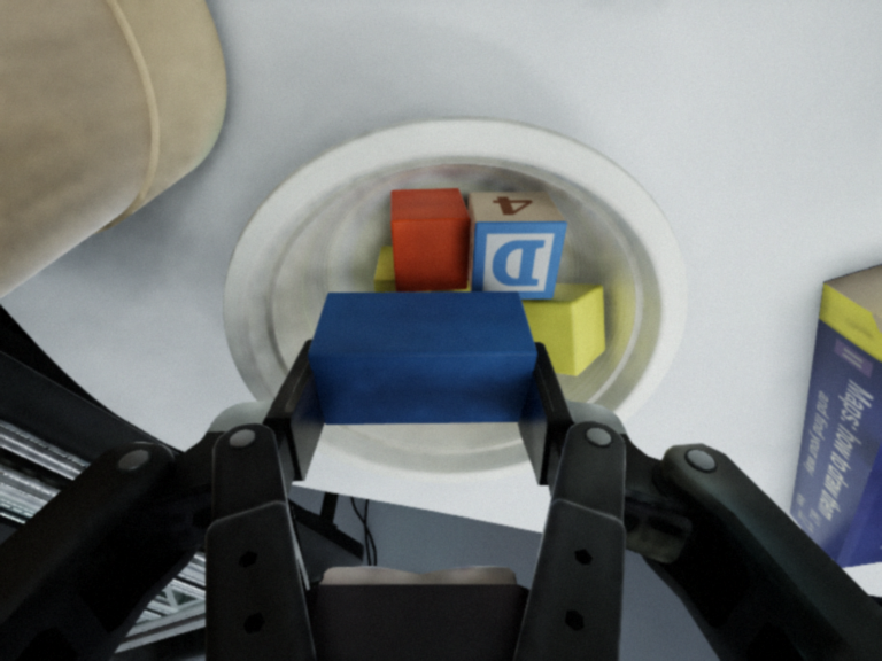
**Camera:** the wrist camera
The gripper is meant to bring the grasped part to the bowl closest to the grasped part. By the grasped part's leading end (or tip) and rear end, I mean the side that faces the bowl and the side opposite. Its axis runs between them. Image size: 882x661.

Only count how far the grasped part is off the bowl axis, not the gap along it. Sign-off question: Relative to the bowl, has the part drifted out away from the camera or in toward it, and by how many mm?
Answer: In toward the camera, 16.6 mm
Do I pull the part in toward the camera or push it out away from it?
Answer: Push it out away from the camera, 16.6 mm.
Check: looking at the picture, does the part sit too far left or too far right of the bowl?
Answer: Too far left
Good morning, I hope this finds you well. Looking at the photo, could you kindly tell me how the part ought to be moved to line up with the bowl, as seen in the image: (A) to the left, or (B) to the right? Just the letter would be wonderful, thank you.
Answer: B
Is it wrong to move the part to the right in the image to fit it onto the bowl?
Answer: No
